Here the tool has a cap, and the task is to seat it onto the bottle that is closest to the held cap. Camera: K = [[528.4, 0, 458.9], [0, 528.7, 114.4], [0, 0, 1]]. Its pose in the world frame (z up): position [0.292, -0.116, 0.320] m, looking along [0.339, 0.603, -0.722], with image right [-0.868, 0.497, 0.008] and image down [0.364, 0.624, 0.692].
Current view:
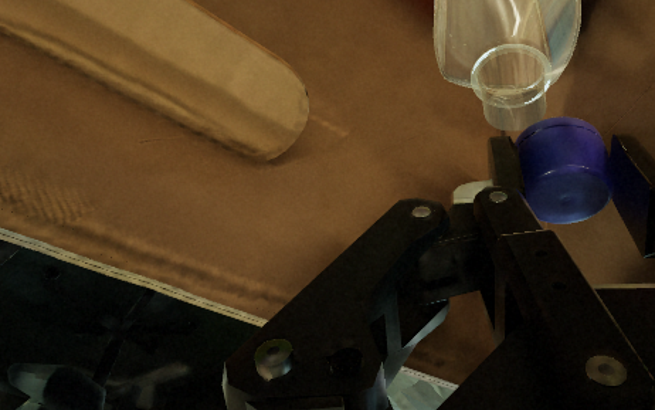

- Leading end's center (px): [557, 147]
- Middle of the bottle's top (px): [515, 110]
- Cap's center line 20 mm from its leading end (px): [566, 194]
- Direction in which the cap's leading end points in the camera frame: [-0.01, -0.69, 0.73]
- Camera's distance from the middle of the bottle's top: 19.6 cm
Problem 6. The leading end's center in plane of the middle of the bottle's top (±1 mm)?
No
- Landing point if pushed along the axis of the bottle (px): [548, 104]
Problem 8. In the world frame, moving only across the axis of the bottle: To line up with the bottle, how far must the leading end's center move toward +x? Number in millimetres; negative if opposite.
11.9
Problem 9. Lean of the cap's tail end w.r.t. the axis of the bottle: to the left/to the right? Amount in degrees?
0 degrees
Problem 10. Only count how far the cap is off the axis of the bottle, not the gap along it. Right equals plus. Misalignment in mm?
12.4 mm
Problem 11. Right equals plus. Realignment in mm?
-12.4 mm
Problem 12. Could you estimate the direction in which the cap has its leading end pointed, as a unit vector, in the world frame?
[0.00, 0.01, -1.00]
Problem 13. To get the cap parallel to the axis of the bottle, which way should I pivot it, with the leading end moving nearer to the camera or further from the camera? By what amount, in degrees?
Nearer, 1 degree
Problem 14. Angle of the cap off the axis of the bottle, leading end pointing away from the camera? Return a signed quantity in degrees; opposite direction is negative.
1
